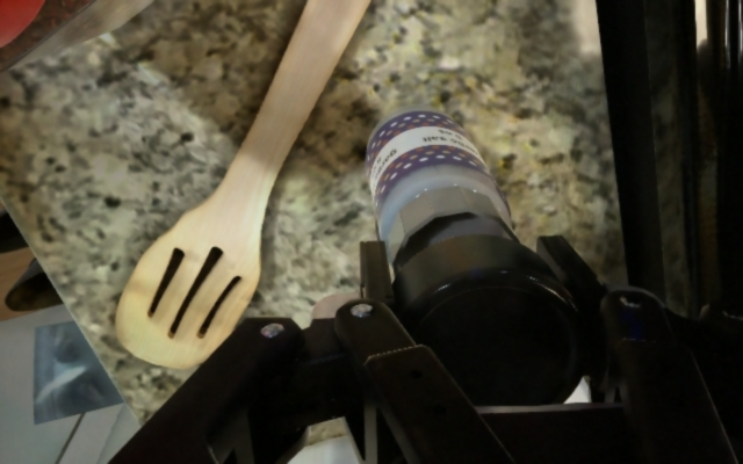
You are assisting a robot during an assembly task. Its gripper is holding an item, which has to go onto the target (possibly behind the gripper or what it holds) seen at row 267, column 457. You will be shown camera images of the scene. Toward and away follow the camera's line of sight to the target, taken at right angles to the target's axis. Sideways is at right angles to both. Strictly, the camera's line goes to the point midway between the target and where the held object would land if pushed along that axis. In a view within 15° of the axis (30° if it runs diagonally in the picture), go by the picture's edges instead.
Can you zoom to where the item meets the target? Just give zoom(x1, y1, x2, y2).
zoom(320, 110, 640, 430)
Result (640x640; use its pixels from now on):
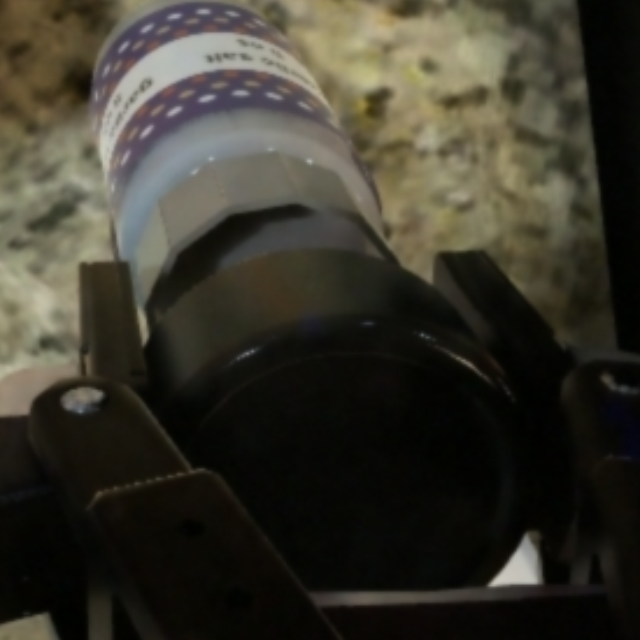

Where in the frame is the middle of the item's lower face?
(303, 403)

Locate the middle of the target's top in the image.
(275, 315)

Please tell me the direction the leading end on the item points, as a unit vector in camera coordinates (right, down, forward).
[-0.04, -0.39, 0.92]

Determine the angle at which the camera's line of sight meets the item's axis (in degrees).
32.8°

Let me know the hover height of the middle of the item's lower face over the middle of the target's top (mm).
27.8 mm

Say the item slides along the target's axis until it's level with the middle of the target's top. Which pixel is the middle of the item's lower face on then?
(264, 299)

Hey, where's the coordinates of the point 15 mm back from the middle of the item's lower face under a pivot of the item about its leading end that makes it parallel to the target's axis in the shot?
(329, 475)

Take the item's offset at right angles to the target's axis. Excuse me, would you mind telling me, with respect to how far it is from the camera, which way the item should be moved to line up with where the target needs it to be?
Farther from the camera

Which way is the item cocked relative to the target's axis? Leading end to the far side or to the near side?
far side
